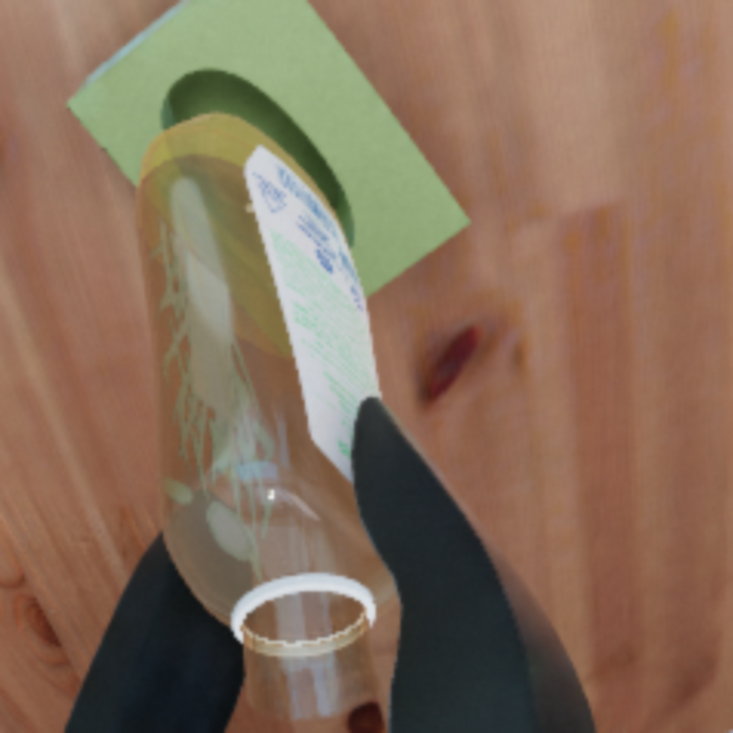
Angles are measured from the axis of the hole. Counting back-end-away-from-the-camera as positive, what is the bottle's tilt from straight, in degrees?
16 degrees
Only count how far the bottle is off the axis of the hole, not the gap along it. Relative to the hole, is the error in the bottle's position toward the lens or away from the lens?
Toward the lens
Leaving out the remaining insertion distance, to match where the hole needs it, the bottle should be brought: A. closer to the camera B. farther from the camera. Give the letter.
B
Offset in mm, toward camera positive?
1.8 mm
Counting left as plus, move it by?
-3.8 mm
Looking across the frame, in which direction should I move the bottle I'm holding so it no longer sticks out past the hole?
To the right.
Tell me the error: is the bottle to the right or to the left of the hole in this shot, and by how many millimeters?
To the left, 3.8 millimeters
